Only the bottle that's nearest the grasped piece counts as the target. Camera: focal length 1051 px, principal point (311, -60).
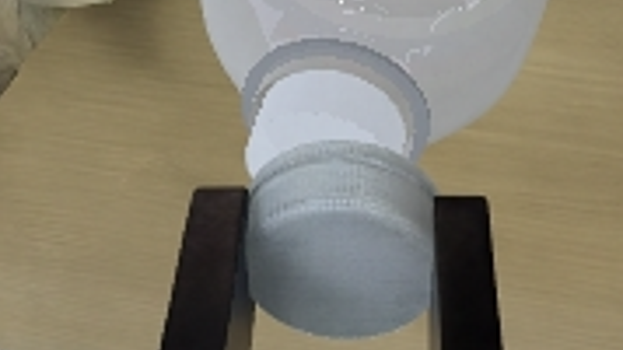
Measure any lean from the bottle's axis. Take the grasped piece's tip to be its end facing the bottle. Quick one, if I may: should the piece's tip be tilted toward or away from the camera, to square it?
Toward

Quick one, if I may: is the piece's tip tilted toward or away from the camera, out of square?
Away

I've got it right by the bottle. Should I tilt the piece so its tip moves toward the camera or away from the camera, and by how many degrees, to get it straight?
Tip toward the camera, 2°

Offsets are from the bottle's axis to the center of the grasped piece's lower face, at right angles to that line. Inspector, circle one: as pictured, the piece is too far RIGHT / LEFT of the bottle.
Right

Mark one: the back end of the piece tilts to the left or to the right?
right

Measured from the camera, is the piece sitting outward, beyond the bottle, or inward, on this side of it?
Outward
